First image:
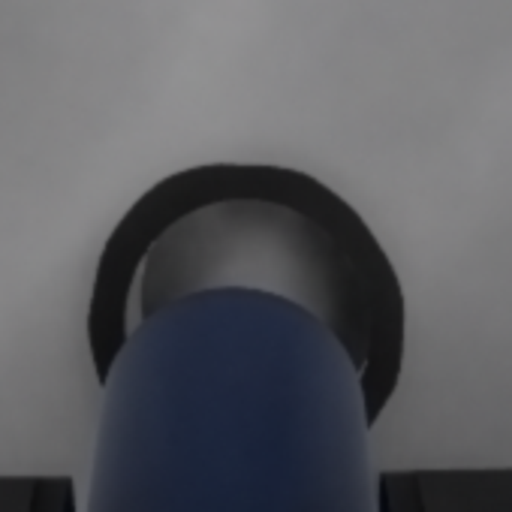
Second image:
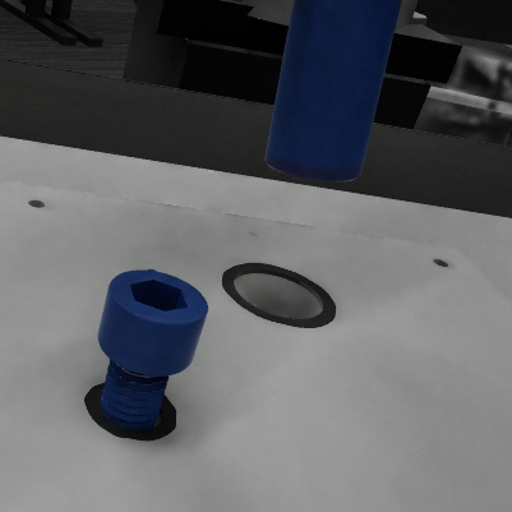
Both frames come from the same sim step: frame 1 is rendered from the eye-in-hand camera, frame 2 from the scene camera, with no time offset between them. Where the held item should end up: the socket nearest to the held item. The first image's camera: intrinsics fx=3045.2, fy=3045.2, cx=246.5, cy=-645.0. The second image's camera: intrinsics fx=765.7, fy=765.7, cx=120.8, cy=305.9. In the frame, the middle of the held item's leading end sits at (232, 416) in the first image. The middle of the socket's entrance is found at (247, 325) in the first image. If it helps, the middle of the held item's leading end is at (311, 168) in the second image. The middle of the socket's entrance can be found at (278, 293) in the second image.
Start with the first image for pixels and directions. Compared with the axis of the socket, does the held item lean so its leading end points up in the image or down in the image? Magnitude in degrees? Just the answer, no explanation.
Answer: Up, 6 degrees
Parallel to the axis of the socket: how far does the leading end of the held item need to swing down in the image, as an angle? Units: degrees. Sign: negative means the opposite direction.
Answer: 6
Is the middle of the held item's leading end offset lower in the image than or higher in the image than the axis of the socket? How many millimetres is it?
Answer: Lower, 0.1 mm
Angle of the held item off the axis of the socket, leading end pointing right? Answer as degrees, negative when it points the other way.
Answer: -6
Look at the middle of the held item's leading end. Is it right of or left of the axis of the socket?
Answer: Right
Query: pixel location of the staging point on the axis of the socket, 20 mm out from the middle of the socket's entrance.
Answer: (211, 396)
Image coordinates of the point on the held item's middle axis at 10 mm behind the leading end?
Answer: (231, 477)
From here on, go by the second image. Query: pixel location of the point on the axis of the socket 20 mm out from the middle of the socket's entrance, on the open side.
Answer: (313, 196)
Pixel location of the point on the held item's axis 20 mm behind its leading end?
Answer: (337, 46)
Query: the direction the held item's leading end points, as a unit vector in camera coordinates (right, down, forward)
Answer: [-0.10, 0.90, 0.43]
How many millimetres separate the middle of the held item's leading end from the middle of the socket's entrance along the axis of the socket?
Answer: 24.7 mm
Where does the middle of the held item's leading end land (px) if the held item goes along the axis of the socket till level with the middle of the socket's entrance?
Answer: (268, 290)
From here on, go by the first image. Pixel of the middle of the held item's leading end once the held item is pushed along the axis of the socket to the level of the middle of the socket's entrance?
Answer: (273, 327)
